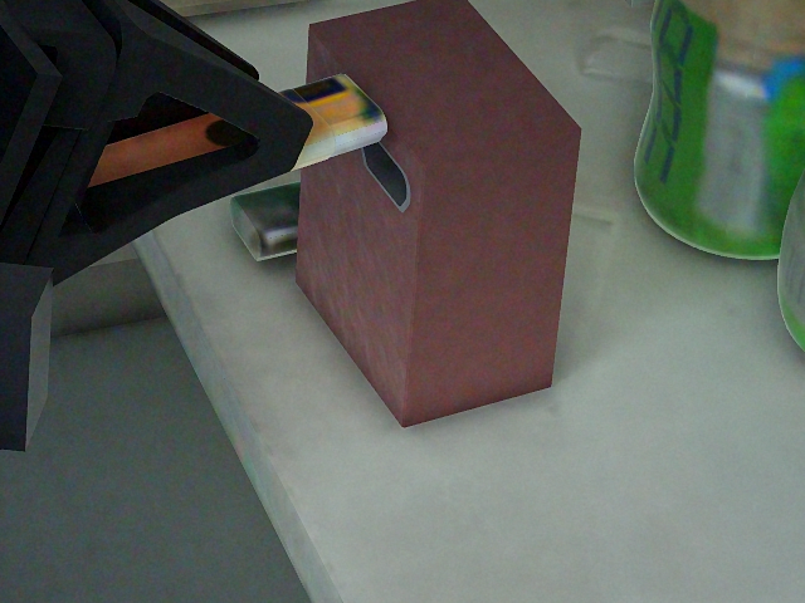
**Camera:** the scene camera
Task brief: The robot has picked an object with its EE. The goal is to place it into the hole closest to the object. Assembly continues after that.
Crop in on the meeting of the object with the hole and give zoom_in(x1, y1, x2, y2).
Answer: zoom_in(200, 0, 500, 300)
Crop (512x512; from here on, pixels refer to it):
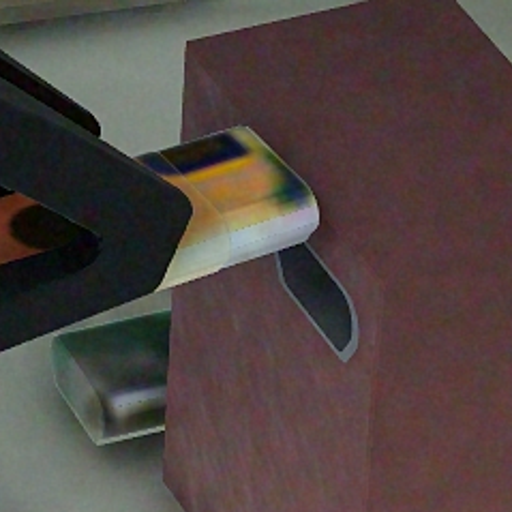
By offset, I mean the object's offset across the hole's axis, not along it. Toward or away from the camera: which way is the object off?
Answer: Toward the camera
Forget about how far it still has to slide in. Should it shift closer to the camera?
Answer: No
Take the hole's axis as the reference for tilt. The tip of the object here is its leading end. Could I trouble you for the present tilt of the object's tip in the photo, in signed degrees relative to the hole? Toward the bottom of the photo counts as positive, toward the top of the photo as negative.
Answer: -4°
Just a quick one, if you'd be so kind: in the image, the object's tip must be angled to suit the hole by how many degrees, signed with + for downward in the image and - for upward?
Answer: +4°
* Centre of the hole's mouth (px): (314,288)
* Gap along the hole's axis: 2.9 mm
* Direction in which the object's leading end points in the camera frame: [0.85, -0.30, 0.44]
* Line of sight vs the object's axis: 64 deg
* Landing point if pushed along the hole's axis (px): (298,177)
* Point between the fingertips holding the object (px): (127,202)
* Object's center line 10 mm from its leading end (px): (217,201)
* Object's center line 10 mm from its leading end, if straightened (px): (213,197)
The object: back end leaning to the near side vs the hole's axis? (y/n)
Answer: Yes
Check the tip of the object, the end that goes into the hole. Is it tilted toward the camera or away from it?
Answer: Away from it
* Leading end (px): (279,182)
